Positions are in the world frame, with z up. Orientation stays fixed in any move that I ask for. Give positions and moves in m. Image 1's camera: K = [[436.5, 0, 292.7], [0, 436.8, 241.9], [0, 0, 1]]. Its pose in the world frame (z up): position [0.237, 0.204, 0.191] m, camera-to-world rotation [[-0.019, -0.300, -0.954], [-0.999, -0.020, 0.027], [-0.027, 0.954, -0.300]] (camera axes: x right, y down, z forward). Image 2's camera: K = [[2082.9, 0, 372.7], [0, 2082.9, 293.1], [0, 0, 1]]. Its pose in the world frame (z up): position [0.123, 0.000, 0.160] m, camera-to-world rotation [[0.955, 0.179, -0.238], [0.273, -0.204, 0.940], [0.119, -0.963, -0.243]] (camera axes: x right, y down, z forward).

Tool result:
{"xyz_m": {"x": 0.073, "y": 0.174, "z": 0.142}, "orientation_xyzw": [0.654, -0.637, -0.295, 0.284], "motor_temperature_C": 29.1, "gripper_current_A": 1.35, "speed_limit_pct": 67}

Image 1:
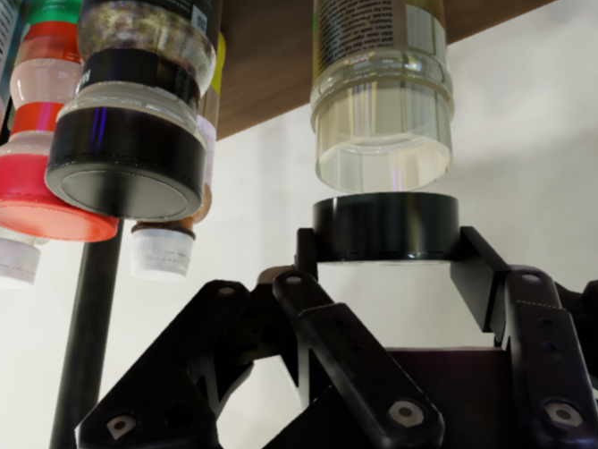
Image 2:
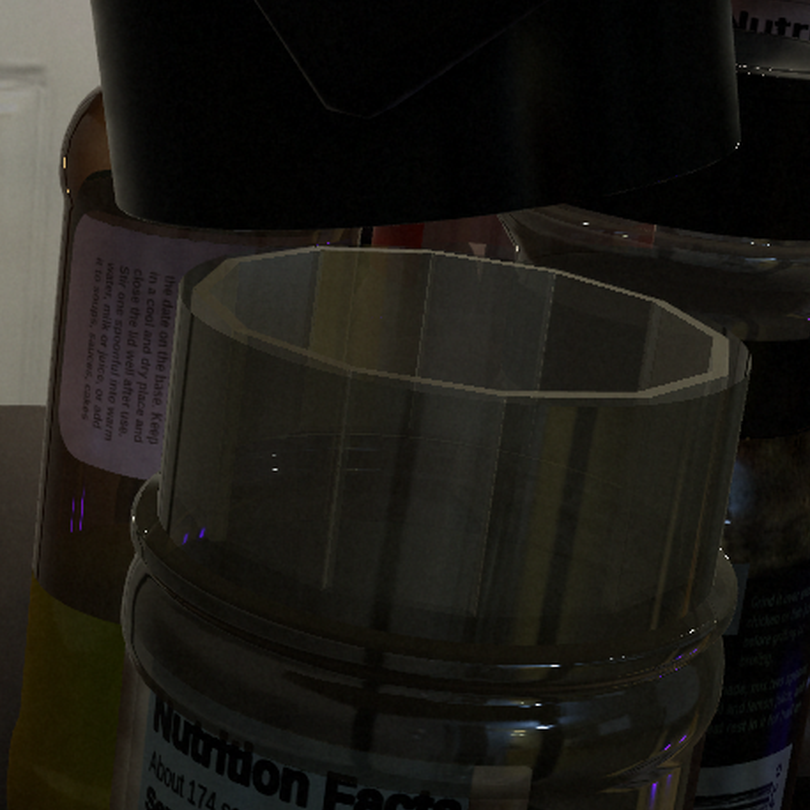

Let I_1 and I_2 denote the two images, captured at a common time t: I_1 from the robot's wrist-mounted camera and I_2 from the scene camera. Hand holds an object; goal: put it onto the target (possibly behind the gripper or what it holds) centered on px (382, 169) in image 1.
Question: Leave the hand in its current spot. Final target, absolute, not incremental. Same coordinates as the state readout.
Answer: {"x": 0.073, "y": 0.174, "z": 0.142}
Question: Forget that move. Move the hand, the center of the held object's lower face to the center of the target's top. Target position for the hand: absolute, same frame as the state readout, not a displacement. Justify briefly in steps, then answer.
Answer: Now at {"x": 0.073, "y": 0.174, "z": 0.142}
Move by {"x": 0.005, "y": 0.001, "z": -0.013}
x: 0.073 + 0.005 = 0.078
y: 0.174 + 0.001 = 0.175
z: 0.142 - 0.013 = 0.129
Answer: {"x": 0.078, "y": 0.175, "z": 0.129}
